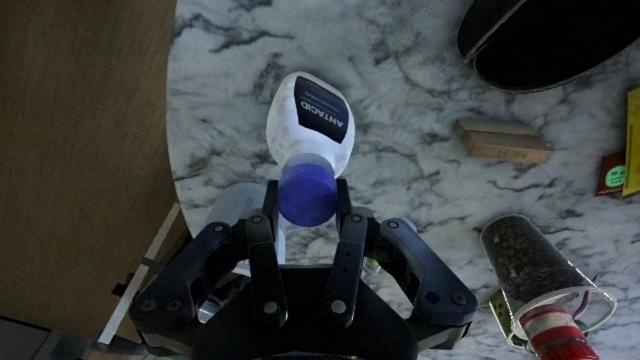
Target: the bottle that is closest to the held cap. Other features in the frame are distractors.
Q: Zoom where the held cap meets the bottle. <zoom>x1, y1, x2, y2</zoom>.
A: <zoom>260, 130, 360, 230</zoom>
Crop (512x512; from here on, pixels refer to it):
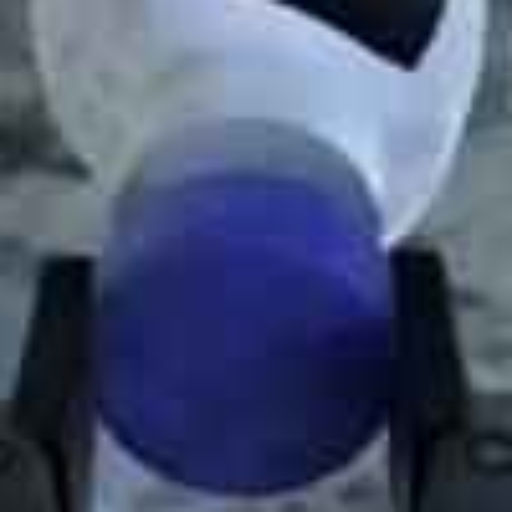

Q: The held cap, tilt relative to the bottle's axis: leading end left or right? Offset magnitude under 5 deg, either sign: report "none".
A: none

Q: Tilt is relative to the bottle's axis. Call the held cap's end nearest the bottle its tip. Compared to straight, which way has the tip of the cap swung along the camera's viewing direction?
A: Away from the camera

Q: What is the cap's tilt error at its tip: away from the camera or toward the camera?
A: The tip is off by 5° away from the camera.

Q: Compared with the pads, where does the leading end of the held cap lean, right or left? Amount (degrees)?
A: 0 deg

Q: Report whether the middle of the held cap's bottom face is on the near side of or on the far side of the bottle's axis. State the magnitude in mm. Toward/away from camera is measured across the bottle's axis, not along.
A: Far side, 6.1 mm
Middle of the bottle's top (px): [245, 235]
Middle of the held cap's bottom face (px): [245, 306]
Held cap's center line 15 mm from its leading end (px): [243, 375]
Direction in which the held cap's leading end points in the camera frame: [-0.02, -0.52, 0.85]
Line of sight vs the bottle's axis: 36 deg
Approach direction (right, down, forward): [0.01, -0.59, 0.80]
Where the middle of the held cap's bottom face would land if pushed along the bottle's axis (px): [247, 273]
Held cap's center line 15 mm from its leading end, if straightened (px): [241, 383]
